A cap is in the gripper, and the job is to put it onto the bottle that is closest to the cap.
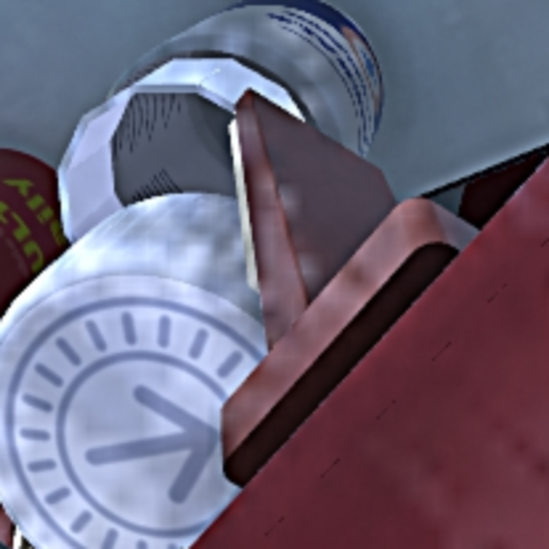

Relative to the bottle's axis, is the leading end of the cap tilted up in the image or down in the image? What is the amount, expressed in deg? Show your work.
Leading end at (209, 358)
20 mm back along its center line: (162, 430)
If it were straight, that would be at (162, 434)
The difference has a component of 3.3 px up in the image
At about 7.63 px/mm, that's 3.3 / 7.63 = 0.4 mm
Its rear end leans asin(0.4 / 20) = 1° that way, so its leading end points down in the image
Answer: Down, 1°
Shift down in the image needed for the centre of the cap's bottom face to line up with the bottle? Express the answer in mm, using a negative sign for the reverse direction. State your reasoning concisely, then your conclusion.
Leading end at (209, 358), bottle at (175, 204)
Gap along the axis ≈ 30.7 mm
Pushed straight on, it lands at (261, 274)
Its miss has a component of 62.0 px down in the image
Scale that way ≈ 5.87 px/mm
Offset = 62.0 / 5.87 = 10.6 mm
Answer: -10.6
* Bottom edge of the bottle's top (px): (177, 320)
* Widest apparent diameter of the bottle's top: 251 px
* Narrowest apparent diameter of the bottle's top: 225 px
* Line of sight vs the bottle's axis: 26°
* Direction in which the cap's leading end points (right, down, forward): [0.24, -0.25, 0.94]
